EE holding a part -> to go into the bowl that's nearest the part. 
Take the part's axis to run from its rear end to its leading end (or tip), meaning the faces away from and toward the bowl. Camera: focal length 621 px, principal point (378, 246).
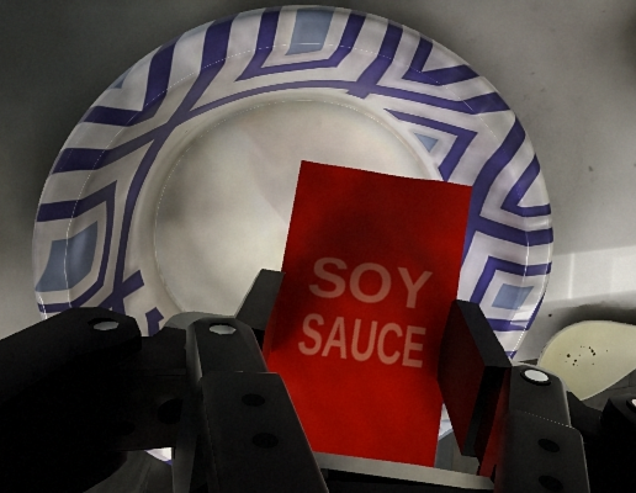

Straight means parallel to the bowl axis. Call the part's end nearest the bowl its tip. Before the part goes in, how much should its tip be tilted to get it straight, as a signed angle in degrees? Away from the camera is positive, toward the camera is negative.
-31°
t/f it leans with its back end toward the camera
true
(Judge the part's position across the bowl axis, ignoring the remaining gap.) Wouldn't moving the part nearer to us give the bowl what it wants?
Yes
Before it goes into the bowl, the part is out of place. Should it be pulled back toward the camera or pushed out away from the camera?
Pulled back
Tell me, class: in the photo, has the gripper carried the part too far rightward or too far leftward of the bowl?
It has carried it too far rightward.
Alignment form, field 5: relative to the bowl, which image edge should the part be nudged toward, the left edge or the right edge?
Left edge
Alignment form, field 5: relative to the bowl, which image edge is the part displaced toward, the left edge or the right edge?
Right edge
